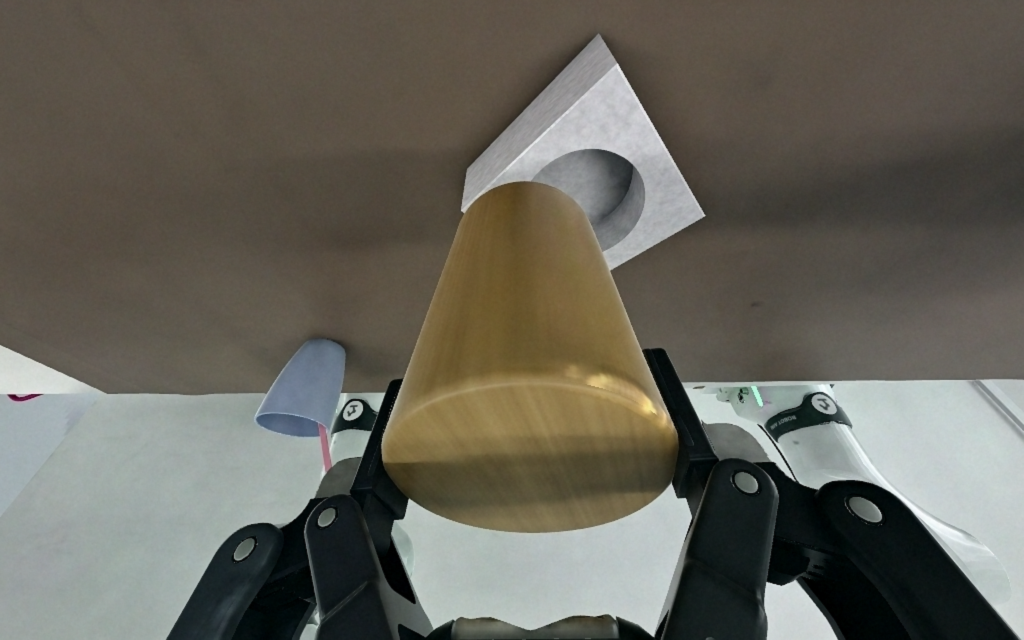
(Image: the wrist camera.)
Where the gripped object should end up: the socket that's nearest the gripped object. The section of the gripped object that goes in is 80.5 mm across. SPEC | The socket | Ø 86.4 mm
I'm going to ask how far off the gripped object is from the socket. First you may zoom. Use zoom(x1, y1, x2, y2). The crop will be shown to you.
zoom(210, 60, 790, 640)
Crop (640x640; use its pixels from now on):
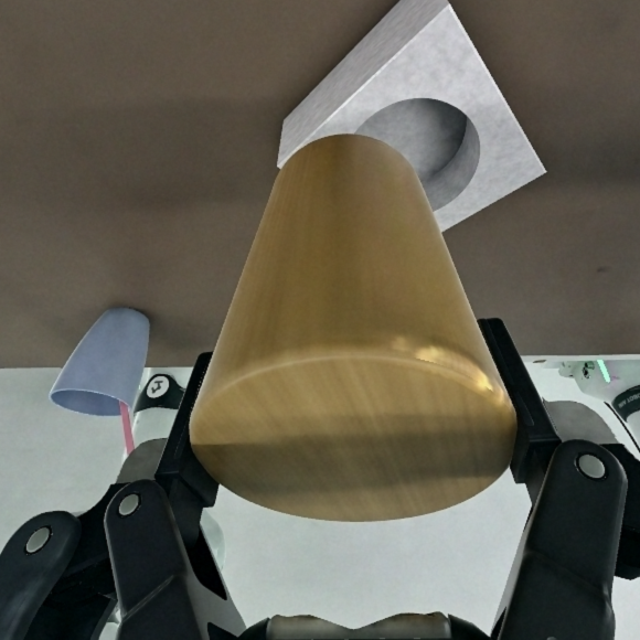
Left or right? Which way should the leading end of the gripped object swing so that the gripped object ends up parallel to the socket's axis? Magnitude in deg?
Right, 1°
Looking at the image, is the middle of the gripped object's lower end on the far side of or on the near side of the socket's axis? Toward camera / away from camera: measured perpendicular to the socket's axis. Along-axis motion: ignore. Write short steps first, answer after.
Leading end at (347, 212), socket at (410, 167)
Gap along the axis ≈ 53.7 mm
Pushed straight in, it lands at (344, 154)
Its miss has a component of 25.1 px to the near side
Scale that way ≈ 1.39 px/mm
Offset = 25.1 / 1.39 = 18.1 mm
=> Near side
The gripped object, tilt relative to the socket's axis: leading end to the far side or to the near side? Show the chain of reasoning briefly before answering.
If it were straight, the gripped object would be seen about 41° from end-on
It's seen about 27° from end-on
Its rear end leans 41 - 27 = 14° to the near side, so its leading end points to the far side
=> Far side
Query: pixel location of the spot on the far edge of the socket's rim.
(413, 217)
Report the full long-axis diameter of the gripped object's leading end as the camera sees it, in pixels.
153 px
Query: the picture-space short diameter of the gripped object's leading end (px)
139 px
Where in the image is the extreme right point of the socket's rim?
(481, 153)
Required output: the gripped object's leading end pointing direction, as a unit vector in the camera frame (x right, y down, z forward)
[0.02, -0.63, 0.78]
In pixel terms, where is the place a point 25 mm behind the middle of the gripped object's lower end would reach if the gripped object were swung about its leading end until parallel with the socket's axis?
(348, 246)
